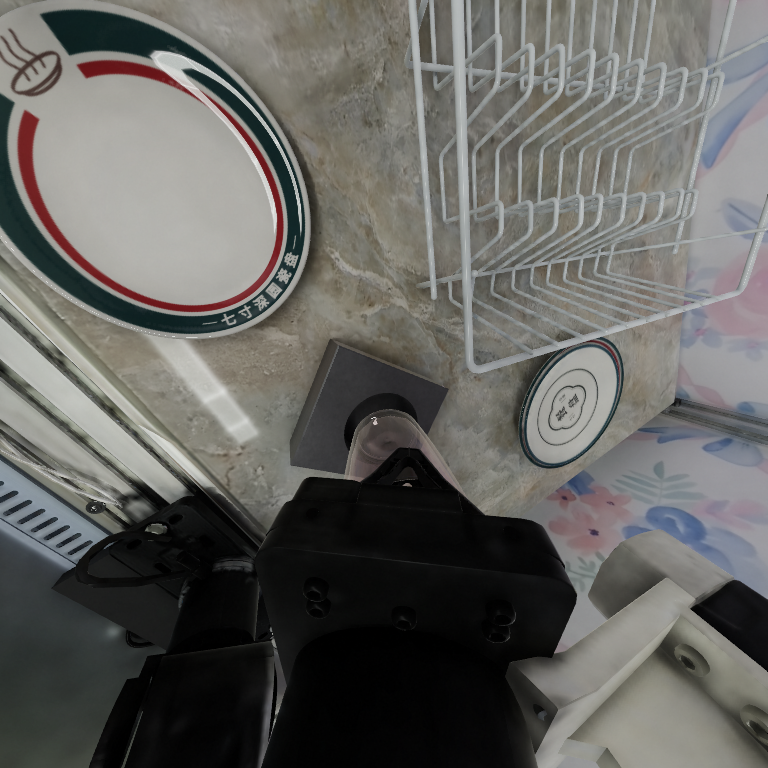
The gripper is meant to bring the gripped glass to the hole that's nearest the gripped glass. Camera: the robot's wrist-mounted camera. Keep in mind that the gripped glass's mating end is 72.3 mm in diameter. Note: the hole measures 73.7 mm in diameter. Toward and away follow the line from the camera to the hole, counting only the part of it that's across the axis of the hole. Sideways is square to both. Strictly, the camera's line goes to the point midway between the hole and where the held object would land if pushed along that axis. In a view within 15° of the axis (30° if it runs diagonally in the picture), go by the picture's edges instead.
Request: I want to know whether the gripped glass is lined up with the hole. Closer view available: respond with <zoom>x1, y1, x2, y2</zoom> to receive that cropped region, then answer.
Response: <zoom>290, 350, 450, 510</zoom>
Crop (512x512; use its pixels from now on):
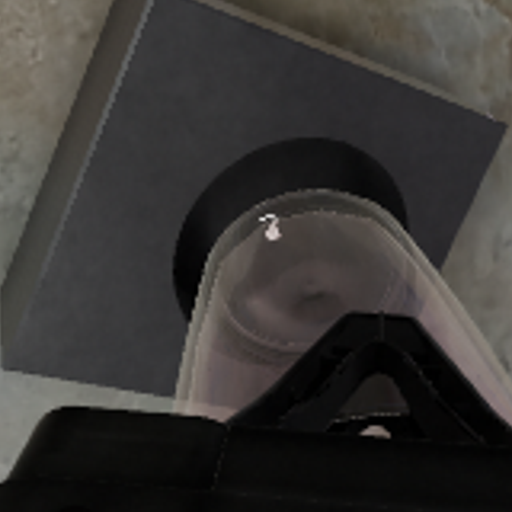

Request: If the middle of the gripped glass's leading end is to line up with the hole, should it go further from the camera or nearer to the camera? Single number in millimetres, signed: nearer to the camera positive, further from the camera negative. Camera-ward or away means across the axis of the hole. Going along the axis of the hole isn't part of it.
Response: +3.7

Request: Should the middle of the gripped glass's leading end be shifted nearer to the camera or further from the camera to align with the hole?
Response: nearer

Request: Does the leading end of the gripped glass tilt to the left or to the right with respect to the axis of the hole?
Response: right

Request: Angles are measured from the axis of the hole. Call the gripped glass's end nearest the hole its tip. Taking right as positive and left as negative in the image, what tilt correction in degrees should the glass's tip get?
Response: -16°

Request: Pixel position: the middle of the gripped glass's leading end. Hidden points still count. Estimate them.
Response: (309, 277)

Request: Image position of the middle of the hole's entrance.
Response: (296, 255)

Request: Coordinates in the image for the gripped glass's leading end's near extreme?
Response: (253, 204)

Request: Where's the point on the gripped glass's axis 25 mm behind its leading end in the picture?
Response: (322, 336)

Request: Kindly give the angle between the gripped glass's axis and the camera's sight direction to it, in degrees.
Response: 38

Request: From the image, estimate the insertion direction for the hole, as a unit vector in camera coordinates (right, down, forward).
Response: [-0.34, -0.28, 0.90]

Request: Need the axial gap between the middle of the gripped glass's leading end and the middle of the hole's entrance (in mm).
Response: 7.6

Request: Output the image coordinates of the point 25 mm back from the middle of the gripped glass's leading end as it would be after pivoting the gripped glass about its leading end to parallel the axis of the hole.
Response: (343, 321)

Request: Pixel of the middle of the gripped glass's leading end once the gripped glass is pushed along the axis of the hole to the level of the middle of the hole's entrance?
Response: (300, 265)

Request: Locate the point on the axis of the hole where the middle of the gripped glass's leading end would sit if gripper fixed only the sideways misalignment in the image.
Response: (305, 267)
